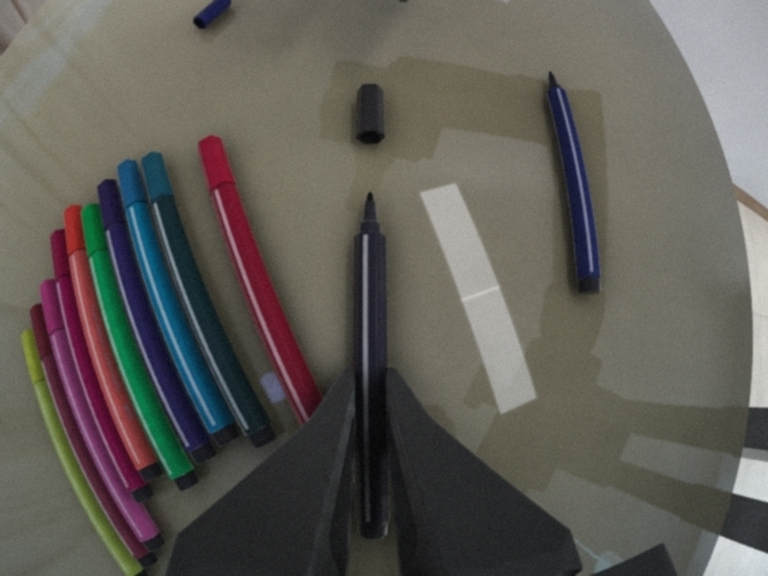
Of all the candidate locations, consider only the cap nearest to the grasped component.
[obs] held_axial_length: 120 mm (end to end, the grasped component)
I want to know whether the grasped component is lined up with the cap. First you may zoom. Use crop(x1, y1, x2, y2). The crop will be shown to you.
crop(260, 110, 450, 300)
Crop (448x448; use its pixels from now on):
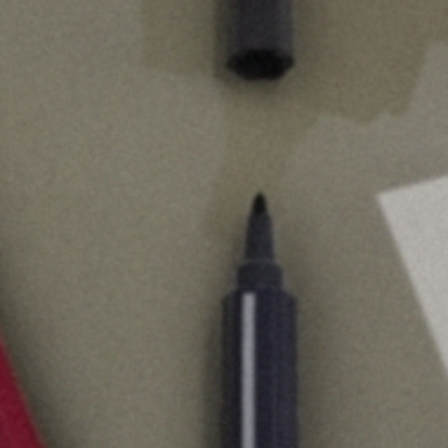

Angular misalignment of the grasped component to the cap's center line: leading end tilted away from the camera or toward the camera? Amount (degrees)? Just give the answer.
Away, 2°

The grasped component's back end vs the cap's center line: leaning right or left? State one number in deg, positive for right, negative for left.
-1

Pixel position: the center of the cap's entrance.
(260, 64)

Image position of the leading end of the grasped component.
(259, 191)

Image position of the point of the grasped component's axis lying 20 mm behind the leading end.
(259, 313)

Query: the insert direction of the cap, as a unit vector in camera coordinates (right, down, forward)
[-0.02, -0.98, 0.20]

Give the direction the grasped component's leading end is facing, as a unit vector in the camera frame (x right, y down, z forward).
[-0.01, -0.97, 0.22]

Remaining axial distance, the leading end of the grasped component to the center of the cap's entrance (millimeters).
24.9 mm

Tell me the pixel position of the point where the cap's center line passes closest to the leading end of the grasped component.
(261, 193)

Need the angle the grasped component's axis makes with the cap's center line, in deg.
2°
